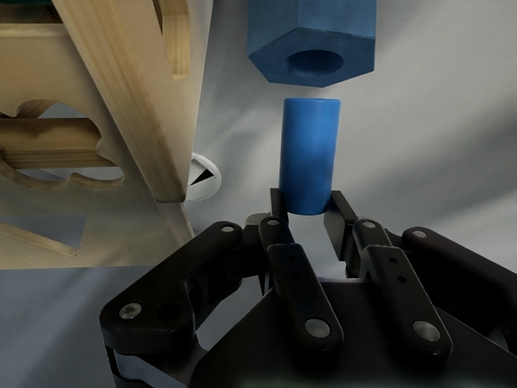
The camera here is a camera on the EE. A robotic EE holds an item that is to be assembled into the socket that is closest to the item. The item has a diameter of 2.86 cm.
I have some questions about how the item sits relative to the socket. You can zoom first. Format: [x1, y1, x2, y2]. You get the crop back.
[150, 0, 420, 270]
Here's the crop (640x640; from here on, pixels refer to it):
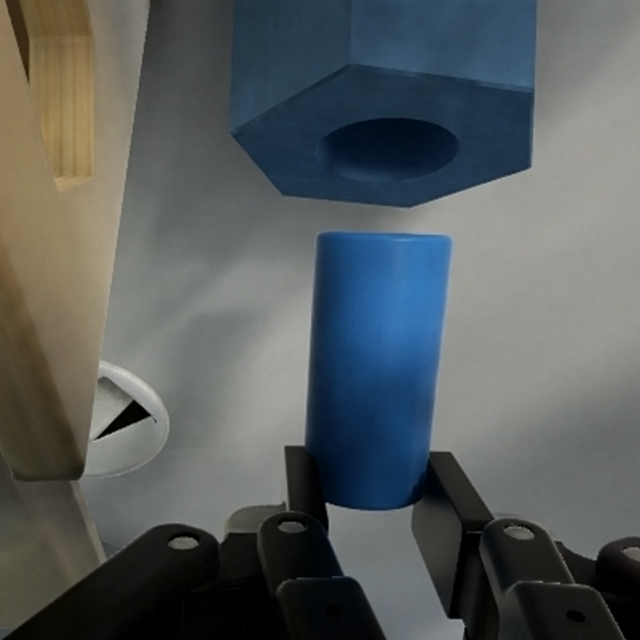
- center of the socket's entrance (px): (385, 152)
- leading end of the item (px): (383, 232)
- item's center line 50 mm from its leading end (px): (365, 459)
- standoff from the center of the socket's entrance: 16 mm
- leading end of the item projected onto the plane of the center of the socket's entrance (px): (386, 157)
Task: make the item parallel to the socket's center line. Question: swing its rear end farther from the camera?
no
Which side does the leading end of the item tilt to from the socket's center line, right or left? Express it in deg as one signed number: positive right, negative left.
3
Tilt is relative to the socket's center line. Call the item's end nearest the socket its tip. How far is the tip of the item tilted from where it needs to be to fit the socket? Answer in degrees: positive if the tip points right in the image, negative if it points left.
+3°
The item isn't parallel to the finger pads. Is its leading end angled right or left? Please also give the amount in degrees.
0°
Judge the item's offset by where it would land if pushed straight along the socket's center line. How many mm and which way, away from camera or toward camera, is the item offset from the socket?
2 mm away from the camera.
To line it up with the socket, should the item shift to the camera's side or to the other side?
the camera's side
